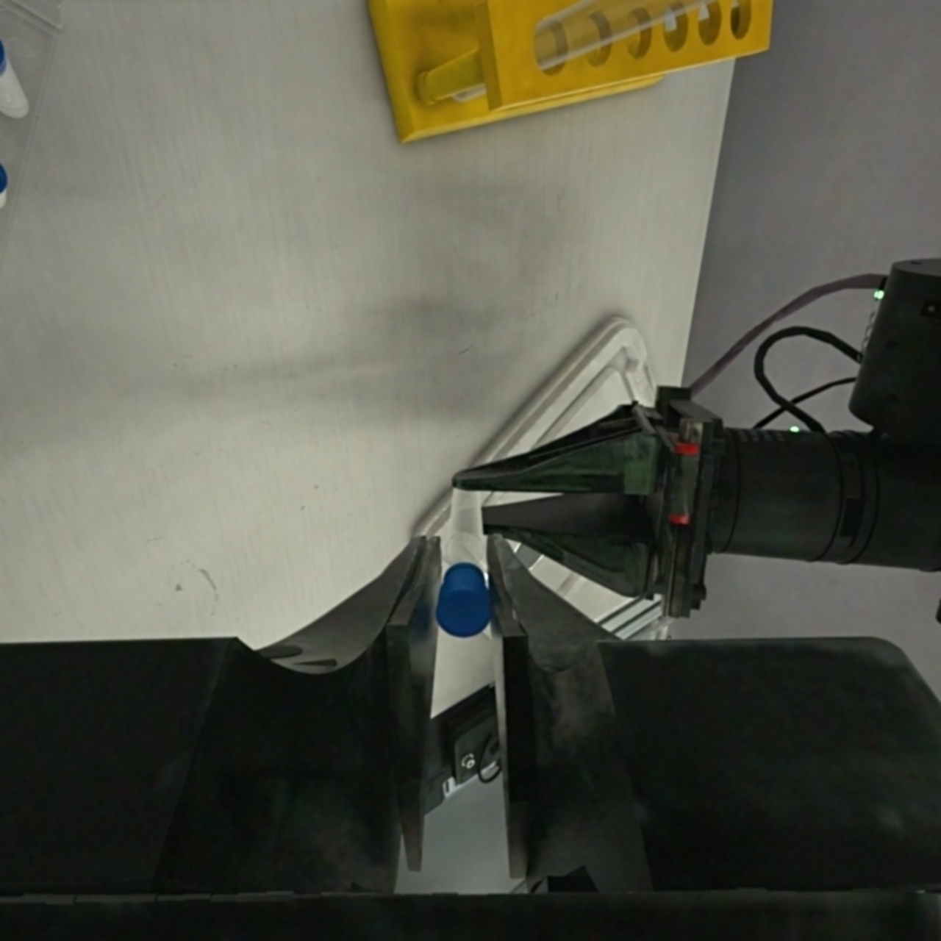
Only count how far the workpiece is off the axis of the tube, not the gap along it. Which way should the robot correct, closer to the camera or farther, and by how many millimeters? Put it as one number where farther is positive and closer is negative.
+4.6 mm
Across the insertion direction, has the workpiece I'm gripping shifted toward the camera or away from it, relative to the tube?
It has shifted toward the camera.
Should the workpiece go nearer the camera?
No
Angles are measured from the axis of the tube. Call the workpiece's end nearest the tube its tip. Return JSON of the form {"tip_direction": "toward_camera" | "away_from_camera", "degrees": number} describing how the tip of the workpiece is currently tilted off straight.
{"tip_direction": "toward_camera", "degrees": 3}
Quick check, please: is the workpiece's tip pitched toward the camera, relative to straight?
Yes
